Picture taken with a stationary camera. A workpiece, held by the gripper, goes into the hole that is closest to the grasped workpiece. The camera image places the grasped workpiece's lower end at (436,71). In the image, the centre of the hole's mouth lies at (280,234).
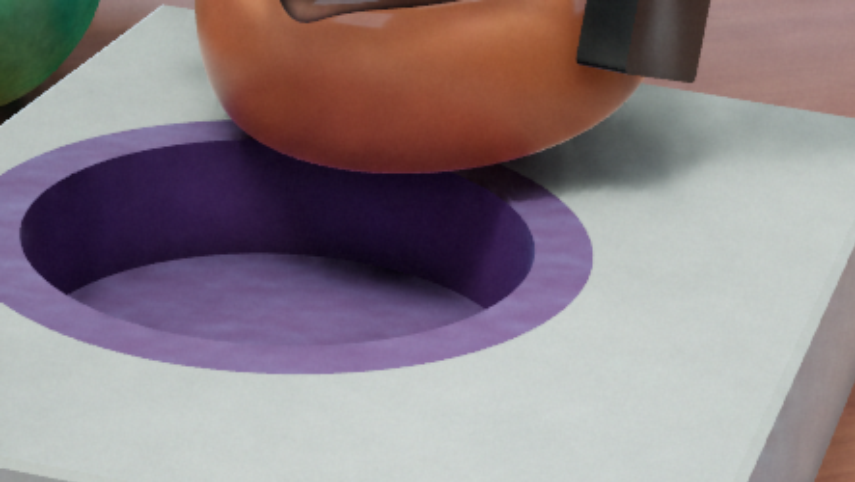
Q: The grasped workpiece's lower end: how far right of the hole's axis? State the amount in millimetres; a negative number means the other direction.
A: 18.7

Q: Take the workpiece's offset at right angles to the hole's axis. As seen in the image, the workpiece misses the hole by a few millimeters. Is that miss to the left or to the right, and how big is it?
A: To the right, 18.7 mm

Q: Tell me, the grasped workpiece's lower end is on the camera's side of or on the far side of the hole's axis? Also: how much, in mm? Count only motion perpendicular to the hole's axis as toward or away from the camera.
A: Far side, 39.5 mm

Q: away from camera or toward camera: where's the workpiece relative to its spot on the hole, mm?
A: away from camera, 39.5 mm

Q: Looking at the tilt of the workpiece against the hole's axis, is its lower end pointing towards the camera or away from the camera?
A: Away

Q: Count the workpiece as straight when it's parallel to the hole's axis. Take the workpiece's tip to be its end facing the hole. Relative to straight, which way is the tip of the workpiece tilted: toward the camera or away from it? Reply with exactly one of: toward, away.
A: away

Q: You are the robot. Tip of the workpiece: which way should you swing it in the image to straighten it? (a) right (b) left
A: b

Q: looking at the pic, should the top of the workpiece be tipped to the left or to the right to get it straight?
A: right
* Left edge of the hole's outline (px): (21,221)
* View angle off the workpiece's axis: 63°
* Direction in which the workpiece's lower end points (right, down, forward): [0.06, 0.83, 0.55]
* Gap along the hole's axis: 7.6 mm
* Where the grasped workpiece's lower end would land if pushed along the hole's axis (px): (433,124)
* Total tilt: 11°
